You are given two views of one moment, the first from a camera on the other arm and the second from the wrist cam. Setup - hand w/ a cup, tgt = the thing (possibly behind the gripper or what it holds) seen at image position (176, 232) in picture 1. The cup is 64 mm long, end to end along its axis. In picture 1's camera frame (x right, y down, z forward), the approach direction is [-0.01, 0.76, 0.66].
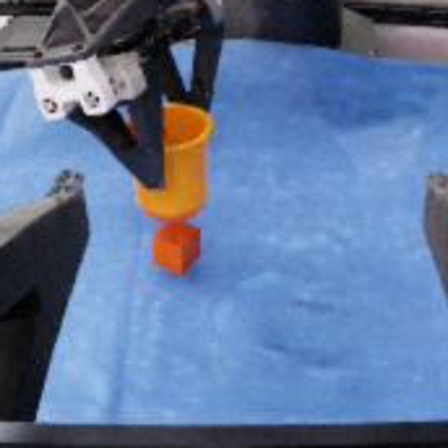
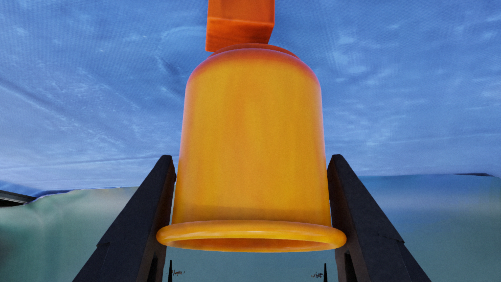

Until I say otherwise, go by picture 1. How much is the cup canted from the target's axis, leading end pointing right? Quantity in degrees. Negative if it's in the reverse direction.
1

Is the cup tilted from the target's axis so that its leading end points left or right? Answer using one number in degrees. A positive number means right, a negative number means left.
1

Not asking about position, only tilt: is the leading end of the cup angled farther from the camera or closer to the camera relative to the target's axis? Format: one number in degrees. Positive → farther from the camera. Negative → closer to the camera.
-1

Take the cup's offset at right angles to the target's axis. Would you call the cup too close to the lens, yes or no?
No
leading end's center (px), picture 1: (173, 206)
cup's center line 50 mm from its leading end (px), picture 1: (168, 143)
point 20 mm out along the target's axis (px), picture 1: (174, 209)
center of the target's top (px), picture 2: (237, 39)
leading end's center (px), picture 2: (253, 71)
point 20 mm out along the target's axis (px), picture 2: (236, 85)
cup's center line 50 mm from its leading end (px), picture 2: (251, 203)
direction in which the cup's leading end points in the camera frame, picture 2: [0.02, -0.94, 0.33]
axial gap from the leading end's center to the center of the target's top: 16.2 mm
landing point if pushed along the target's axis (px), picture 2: (254, 33)
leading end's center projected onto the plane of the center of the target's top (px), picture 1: (174, 225)
